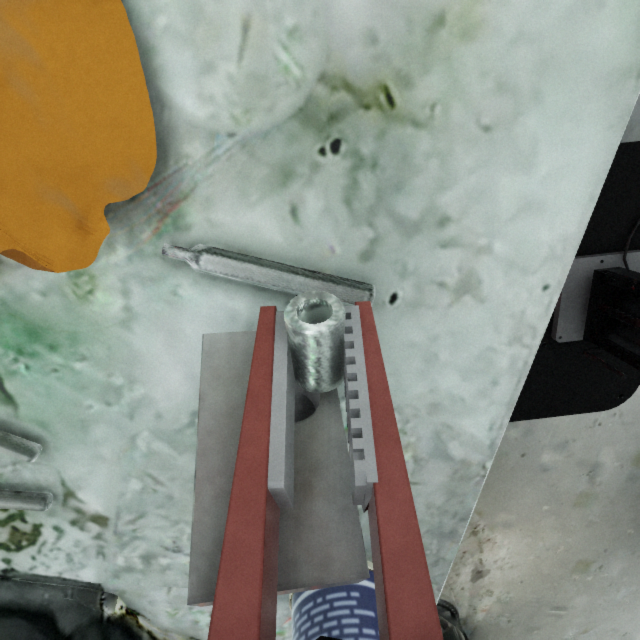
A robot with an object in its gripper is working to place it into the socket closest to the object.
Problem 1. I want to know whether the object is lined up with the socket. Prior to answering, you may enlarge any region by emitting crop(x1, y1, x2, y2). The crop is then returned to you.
crop(190, 290, 400, 500)
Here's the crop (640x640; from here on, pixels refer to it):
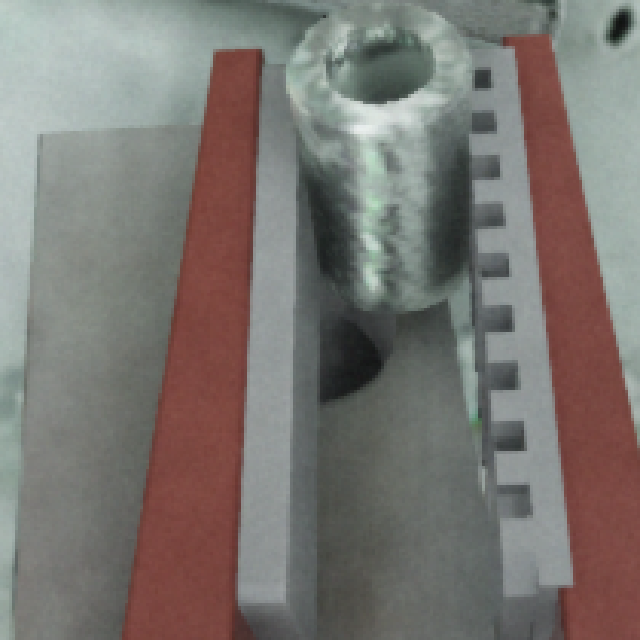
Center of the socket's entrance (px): [300, 323]
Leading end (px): [395, 255]
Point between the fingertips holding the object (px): [387, 120]
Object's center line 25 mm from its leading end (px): [378, 65]
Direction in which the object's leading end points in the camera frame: [0.05, 0.66, 0.75]
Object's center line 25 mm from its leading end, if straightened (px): [418, 85]
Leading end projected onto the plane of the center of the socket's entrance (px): [386, 318]

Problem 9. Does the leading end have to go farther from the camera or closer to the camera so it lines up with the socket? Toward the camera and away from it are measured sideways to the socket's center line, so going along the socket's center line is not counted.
Closer

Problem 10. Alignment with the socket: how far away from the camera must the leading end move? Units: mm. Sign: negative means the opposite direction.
-1.1

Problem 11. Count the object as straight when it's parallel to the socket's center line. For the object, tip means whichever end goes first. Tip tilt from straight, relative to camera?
4° toward the camera.
